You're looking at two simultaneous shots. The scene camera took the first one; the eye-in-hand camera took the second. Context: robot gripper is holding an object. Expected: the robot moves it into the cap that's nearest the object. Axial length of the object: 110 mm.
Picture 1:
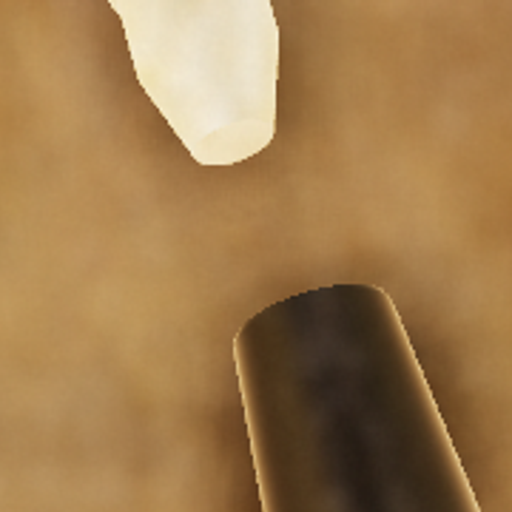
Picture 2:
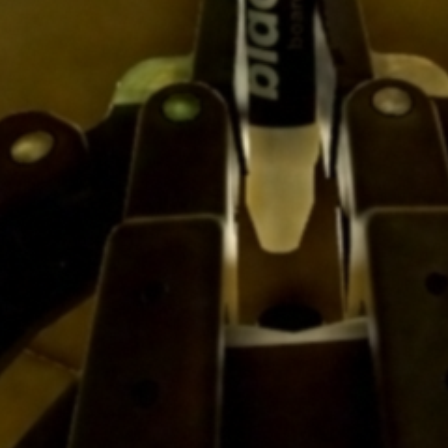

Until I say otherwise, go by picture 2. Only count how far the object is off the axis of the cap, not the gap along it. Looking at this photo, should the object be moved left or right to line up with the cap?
It should be moved right.
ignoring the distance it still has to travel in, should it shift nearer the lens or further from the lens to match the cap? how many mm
further from the lens, 1.8 mm
